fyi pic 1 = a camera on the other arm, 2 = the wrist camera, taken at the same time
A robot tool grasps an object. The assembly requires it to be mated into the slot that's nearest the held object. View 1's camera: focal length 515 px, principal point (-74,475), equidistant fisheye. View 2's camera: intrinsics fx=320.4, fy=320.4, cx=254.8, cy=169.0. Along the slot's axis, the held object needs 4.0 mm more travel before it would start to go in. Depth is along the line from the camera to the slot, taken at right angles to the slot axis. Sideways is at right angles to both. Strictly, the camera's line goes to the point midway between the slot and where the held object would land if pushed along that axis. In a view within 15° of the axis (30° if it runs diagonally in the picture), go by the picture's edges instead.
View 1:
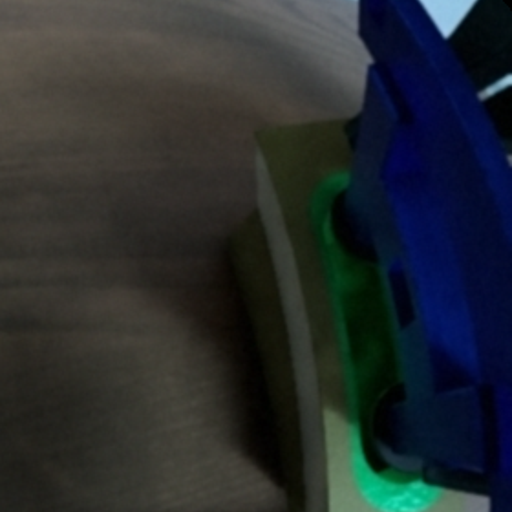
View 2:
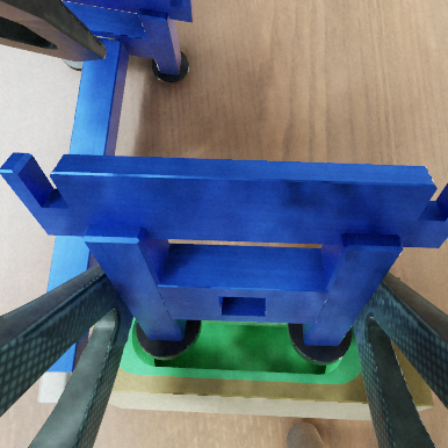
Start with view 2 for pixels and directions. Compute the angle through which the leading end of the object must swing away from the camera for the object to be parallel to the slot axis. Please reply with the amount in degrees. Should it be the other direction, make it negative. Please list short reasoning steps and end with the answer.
If it were straight, the object would be seen about 16° from end-on
It's seen about 18° from end-on
Its tail end leans 18 - 16 = 2° farther from the camera, so its leading end points closer to the camera
=> 2

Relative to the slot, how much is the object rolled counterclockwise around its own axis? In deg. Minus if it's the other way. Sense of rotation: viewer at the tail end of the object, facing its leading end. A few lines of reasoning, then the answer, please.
Across its leading end, its midline runs from (139,324) to (349,331)
Matched to the slot, that would run from (140,322) to (349,332)
So it's rolled about 1° counterclockwise
=> 1
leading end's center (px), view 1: (391,324)
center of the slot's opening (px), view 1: (389,334)
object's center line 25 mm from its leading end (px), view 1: (415,301)
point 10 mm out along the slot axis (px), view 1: (398,326)
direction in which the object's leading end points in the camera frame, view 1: [0.61, -0.08, 0.79]
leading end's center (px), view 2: (244,327)
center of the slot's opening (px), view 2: (239,330)
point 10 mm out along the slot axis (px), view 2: (239,321)
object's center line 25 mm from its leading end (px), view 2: (244,298)
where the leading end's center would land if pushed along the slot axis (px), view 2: (244,330)
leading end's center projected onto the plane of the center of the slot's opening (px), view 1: (388,327)
